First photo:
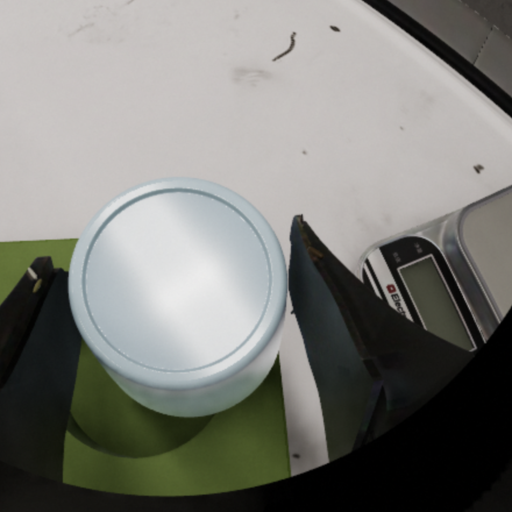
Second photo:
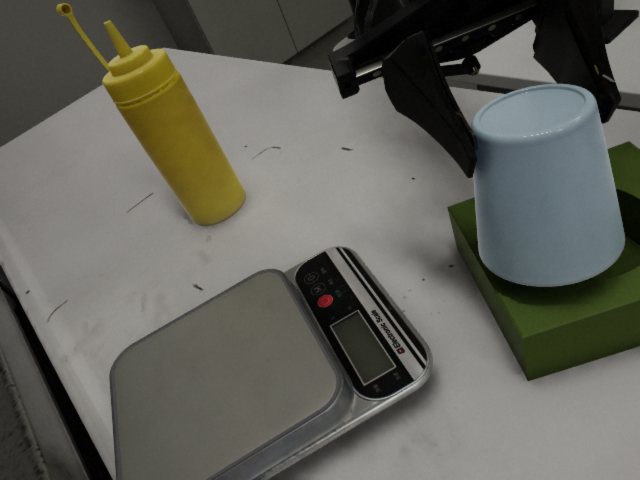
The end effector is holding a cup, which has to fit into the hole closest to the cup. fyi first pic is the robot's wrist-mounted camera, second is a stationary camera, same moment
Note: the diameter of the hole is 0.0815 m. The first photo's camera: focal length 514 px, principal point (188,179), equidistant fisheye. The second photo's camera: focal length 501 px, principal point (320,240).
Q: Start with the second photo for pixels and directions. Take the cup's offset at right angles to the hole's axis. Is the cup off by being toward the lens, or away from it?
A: Toward the lens, 22 mm.
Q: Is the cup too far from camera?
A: No
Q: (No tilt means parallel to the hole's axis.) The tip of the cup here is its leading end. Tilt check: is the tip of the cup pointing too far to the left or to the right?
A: right
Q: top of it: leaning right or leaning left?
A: left
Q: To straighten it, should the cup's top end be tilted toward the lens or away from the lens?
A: Toward the lens, 6 degrees.
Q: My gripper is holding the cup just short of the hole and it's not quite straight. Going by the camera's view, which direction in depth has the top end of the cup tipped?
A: Away from the camera
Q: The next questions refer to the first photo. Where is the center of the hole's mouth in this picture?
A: (132,361)
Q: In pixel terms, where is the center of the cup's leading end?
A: (188,322)
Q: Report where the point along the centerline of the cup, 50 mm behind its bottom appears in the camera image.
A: (182,299)
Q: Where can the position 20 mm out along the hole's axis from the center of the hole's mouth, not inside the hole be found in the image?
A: (125,351)
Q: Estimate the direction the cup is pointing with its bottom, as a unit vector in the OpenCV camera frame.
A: [0.04, 0.41, 0.91]
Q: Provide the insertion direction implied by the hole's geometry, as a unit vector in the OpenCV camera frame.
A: [0.04, 0.51, 0.86]
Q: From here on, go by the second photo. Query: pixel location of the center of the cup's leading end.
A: (547,240)
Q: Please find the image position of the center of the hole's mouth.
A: (578,228)
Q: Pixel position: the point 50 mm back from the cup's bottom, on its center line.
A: (537,164)
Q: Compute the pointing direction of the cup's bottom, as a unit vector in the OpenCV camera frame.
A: [0.34, 0.77, 0.53]
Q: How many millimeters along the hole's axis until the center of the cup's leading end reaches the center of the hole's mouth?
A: 13 mm
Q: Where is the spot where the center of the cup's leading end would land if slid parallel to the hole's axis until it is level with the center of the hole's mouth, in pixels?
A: (548,256)
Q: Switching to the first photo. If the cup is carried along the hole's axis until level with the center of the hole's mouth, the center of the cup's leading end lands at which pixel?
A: (189,330)
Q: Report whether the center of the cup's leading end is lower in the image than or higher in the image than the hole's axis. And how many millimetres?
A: Higher, 14 mm
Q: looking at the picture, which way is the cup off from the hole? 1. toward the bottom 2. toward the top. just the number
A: 2
